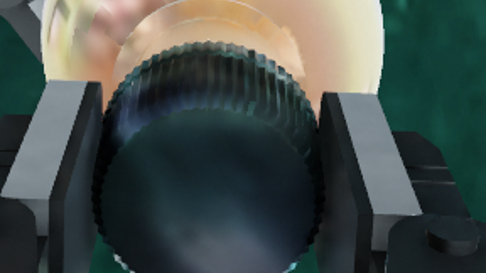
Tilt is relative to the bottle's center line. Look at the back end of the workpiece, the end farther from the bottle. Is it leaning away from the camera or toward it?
Away
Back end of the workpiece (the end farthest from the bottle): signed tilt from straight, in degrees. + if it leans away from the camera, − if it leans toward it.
9.5°
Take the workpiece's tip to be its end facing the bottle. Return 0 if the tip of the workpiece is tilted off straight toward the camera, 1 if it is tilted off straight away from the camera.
0
